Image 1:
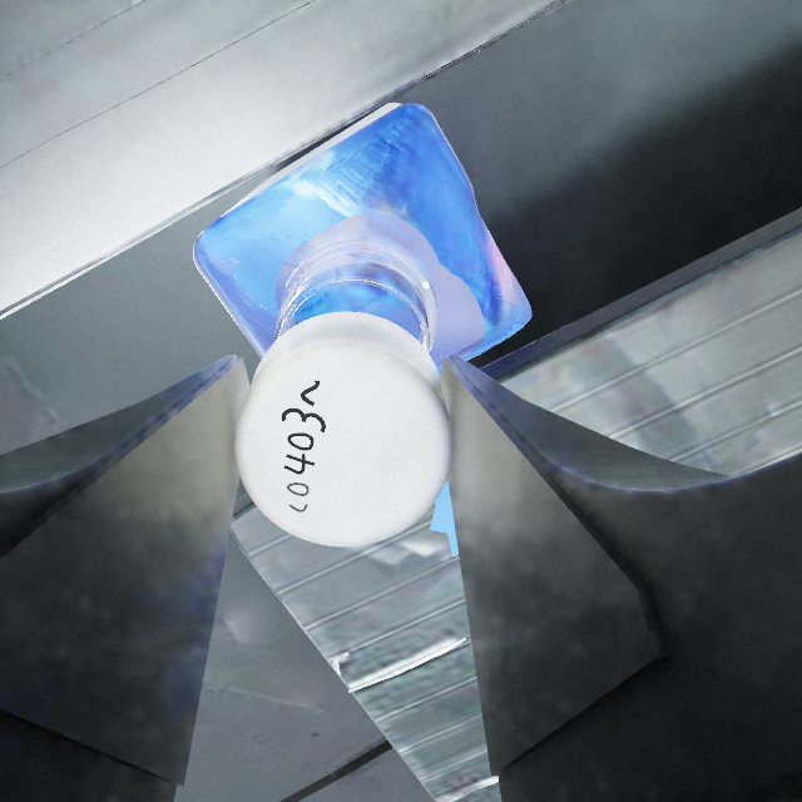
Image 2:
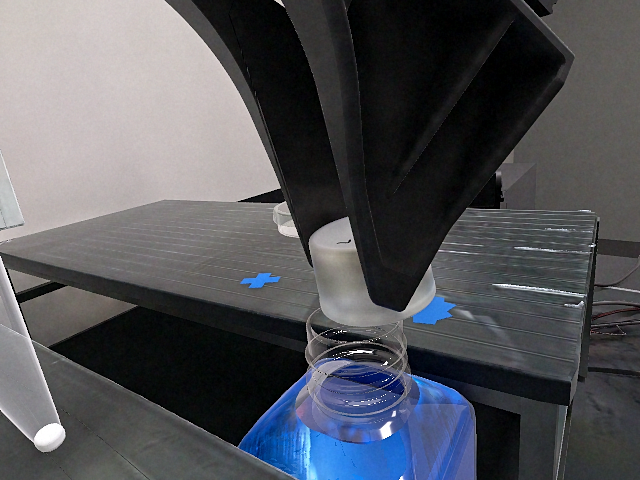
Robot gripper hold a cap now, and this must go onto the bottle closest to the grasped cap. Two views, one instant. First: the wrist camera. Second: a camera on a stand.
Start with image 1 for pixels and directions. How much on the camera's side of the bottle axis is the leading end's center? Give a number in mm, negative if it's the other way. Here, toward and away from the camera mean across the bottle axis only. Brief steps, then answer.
Image 1: leading end at [348, 406], bottle at [351, 352]
Image 2: leading end at [376, 295], bottle at [353, 318]
Let g be the gap along the axis, d the offset away from image 1's camera, and s the offset to the right in image 1
s ≈ 0.1 mm
In image 1 it looks 11.4 mm out along the axis: 0.35 g + 0.94 d = 11.4
In image 2 it looks 7.3 mm out along the axis: 0.89 g + 0.19 d + 0.42 s = 7.3
Solving: g = 6.0 mm, d = 9.9 mm
Answer: -9.9
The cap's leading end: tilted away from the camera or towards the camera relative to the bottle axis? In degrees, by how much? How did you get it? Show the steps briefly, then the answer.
If it were straight, the cap would be seen about 25° from end-on
It's seen about 18° from end-on
Its back end leans 25 - 18 = 7° towards the camera, so its leading end points away from the camera
Answer: 7° away
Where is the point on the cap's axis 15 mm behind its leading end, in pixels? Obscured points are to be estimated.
[346, 431]
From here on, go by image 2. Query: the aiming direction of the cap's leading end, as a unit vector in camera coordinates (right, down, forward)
[0.21, 0.92, 0.32]
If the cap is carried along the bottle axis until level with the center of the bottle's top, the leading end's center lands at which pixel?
[378, 310]
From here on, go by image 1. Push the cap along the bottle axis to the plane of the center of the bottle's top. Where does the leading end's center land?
[348, 395]
